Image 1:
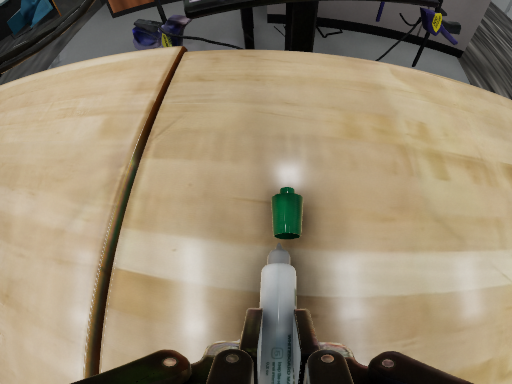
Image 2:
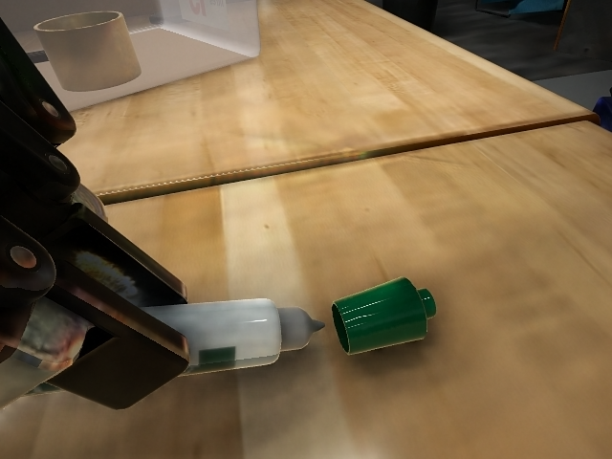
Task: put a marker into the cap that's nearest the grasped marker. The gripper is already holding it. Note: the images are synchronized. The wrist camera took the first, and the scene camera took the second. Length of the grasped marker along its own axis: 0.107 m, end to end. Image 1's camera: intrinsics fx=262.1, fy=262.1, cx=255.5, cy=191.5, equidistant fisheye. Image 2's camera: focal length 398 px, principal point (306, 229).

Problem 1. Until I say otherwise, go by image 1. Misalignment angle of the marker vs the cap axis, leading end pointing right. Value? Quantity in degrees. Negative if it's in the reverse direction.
-1

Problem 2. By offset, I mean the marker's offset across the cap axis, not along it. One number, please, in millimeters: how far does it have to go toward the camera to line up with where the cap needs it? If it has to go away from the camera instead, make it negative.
+2 mm

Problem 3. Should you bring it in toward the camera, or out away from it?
In toward the camera

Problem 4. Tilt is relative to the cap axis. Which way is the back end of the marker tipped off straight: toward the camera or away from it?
The back end is tipped toward the camera.

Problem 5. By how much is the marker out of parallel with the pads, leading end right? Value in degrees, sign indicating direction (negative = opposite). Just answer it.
0
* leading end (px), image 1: (279, 243)
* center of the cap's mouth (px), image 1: (287, 236)
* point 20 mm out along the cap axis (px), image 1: (286, 273)
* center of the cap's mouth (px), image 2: (340, 327)
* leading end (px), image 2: (324, 324)
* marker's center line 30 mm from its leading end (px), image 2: (218, 335)
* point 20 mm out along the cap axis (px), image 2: (270, 348)
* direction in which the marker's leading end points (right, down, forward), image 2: [0.94, -0.02, 0.33]
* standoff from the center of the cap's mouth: 3 mm
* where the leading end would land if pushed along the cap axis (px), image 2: (335, 321)
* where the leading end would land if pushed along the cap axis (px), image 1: (279, 237)

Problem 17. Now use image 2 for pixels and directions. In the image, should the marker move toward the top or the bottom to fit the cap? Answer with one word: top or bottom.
bottom

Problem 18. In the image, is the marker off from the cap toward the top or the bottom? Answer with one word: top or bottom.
top

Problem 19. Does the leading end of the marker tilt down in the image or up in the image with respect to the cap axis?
down

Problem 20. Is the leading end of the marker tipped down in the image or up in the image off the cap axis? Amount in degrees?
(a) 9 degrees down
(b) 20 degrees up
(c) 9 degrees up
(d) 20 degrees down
a
